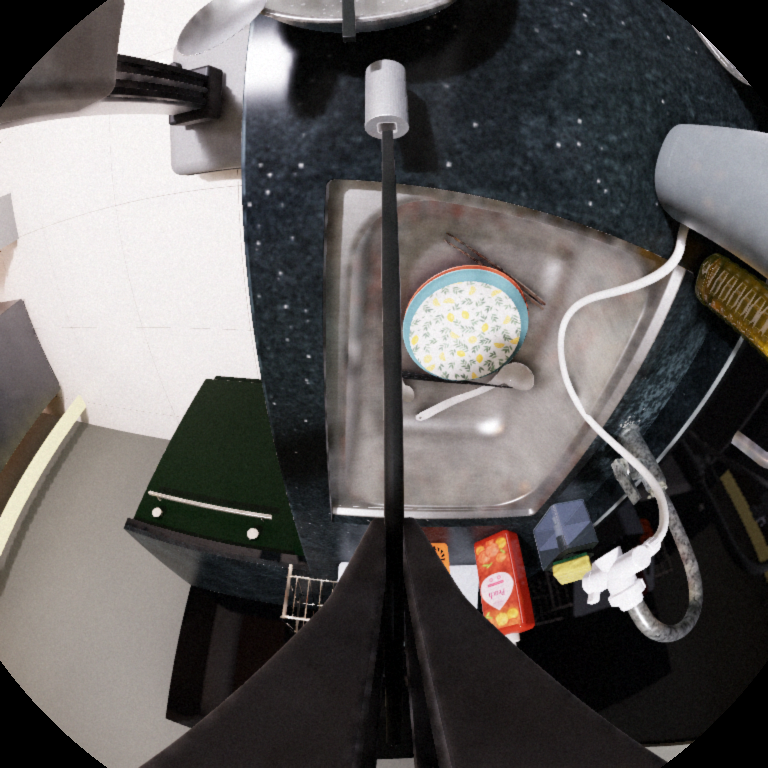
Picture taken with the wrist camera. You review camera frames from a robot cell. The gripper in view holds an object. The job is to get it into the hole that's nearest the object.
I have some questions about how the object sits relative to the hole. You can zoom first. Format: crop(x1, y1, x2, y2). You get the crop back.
crop(330, 80, 430, 180)
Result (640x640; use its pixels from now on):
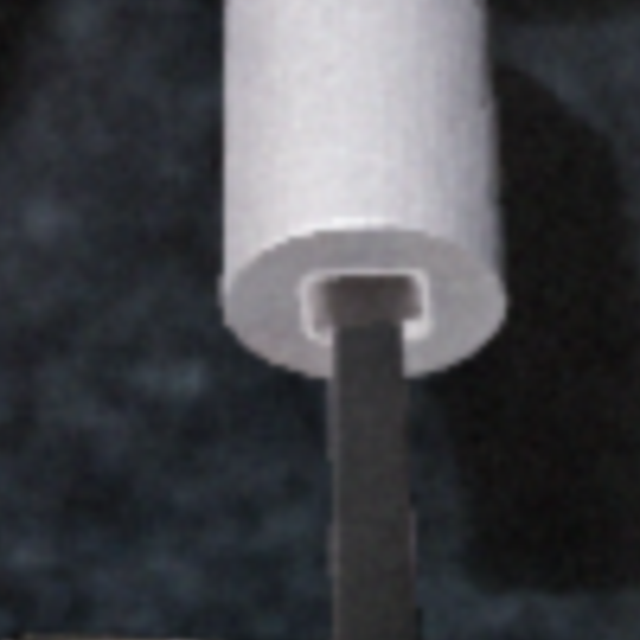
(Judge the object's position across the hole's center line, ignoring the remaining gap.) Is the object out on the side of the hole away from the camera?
No
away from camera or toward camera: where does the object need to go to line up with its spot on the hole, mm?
away from camera, 9.5 mm
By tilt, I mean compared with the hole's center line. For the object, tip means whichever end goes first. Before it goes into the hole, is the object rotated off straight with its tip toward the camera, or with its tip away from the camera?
It's rotated with its tip away from the camera.
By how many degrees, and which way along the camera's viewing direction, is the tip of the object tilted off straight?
29.7° away from the camera
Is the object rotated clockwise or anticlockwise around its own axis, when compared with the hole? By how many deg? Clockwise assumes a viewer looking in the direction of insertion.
Unclear from this view: somewhere between 29.0 deg clockwise and 12.0 deg anticlockwise. A closer look or another angle would help.
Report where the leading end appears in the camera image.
[368, 349]
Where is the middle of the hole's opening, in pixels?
[365, 306]
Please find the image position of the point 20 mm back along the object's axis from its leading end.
[371, 445]
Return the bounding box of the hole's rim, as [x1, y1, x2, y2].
[304, 272, 423, 339]
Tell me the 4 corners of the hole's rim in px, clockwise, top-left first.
[304, 278], [418, 272], [423, 334], [314, 339]
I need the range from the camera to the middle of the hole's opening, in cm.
20.6 cm
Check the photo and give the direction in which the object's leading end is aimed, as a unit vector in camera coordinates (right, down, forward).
[0.00, -0.92, 0.39]
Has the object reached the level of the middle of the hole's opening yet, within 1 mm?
no
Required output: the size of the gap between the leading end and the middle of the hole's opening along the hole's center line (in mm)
12.4
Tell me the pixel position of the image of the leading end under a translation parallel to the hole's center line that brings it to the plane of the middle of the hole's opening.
[366, 245]
